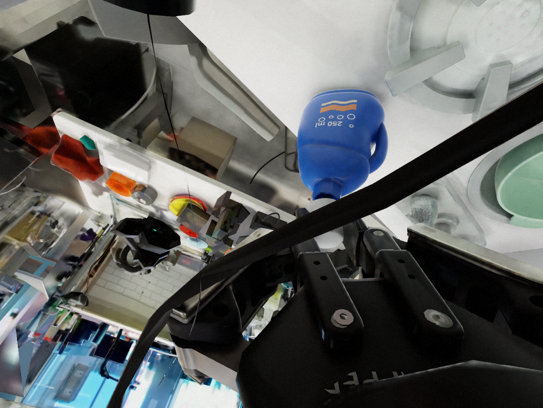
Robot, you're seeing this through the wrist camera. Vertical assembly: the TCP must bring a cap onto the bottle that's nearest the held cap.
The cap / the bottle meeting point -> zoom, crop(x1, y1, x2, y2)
crop(260, 170, 370, 280)
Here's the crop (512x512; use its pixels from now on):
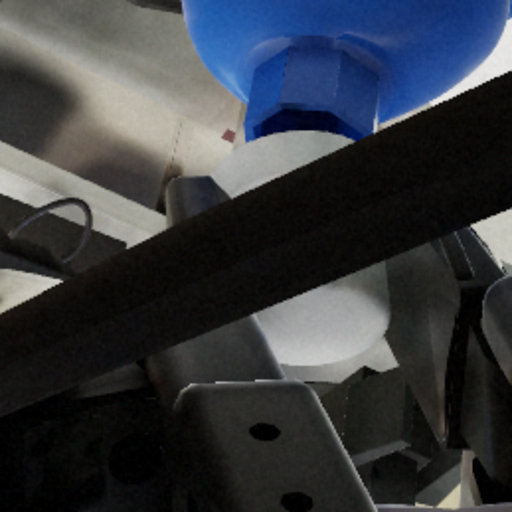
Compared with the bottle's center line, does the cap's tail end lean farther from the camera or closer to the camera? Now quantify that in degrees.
4° closer
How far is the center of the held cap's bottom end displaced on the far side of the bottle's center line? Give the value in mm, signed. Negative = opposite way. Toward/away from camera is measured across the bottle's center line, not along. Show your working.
Leading end at [294, 187], bottle at [308, 145]
Gap along the axis ≈ 11.2 mm
Pushed straight on, it lands at [304, 127]
Its miss has a component of 17.1 px closer to the camera
Scale that way ≈ 4.28 px/mm
Offset = 17.1 / 4.28 = 4.0 mm
Answer: -4.0
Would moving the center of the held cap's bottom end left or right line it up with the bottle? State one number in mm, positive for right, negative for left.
1.0
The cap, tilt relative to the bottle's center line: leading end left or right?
left
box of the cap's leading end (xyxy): [205, 127, 384, 241]
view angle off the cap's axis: 51°
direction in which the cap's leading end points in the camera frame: [0.00, -0.76, 0.65]
